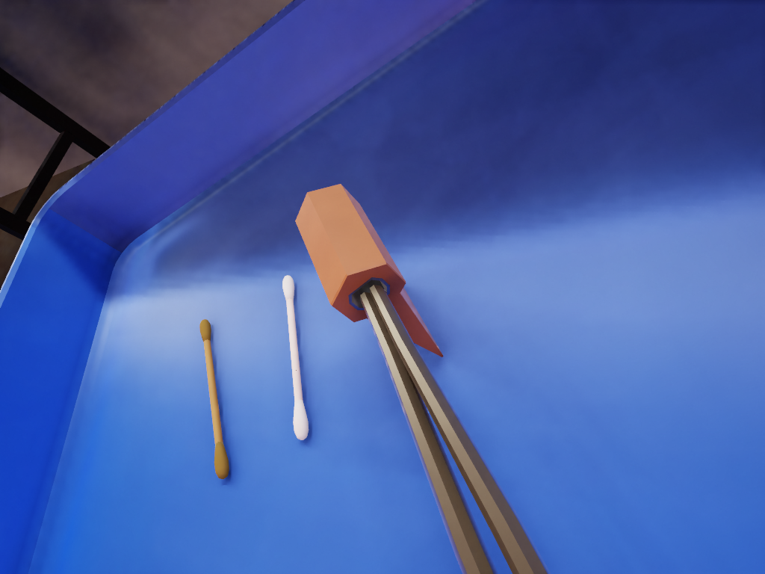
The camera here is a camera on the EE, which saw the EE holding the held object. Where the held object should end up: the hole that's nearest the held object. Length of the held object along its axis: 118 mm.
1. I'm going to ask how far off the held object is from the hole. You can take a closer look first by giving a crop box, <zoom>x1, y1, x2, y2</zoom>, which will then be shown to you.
<zoom>290, 250, 460, 420</zoom>
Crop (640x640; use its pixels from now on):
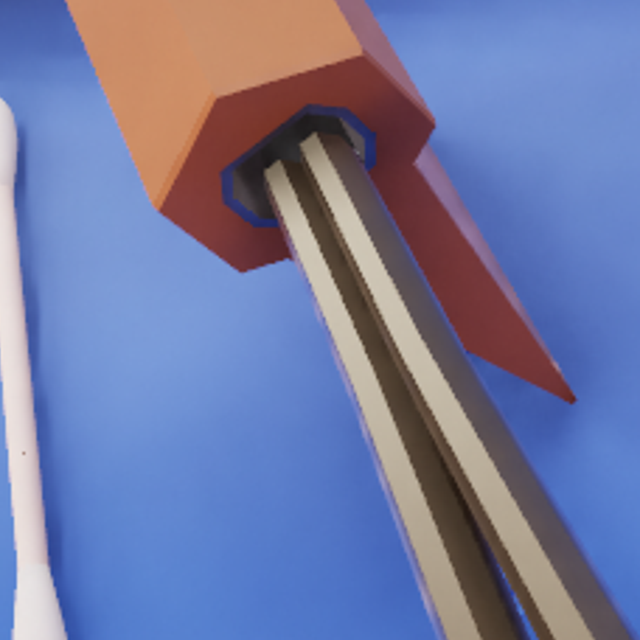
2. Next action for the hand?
Swing the held object's back end 4° away from the camera, pivoting on its leading end. Then push it straight in.
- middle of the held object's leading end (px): (310,171)
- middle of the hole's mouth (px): (299,168)
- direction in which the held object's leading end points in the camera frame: [-0.31, -0.62, 0.72]
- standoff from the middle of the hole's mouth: 1 mm
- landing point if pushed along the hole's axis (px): (305,160)
